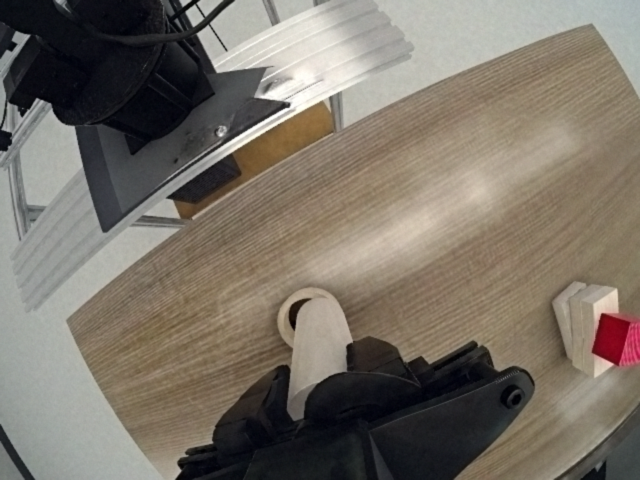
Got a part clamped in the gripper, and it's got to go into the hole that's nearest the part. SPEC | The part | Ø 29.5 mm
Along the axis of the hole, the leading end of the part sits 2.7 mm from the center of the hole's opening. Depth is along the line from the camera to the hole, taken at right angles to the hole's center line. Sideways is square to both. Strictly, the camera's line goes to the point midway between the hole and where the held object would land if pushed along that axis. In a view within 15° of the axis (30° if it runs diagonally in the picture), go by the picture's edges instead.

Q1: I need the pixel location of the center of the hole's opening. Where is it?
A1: (309, 323)
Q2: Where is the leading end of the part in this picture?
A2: (320, 320)
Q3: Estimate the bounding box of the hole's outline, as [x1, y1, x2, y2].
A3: [284, 298, 335, 347]
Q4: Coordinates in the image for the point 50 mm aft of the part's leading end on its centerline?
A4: (324, 358)
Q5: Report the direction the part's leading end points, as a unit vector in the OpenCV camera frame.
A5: [-0.03, -0.10, 0.99]
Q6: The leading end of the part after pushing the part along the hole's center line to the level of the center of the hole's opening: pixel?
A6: (321, 319)
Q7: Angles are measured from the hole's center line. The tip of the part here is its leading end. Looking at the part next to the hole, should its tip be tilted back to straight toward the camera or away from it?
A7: Its tip should be tilted back away from the camera.
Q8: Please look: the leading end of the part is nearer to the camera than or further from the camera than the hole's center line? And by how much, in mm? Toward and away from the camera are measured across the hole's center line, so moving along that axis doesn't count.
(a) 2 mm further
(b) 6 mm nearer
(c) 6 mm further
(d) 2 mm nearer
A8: b
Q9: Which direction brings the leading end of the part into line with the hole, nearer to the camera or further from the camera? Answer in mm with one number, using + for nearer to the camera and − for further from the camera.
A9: -6
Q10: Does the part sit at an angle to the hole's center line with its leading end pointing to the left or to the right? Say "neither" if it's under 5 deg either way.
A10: Left
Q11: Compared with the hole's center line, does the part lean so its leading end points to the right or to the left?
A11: Left
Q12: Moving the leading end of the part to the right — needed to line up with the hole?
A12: No
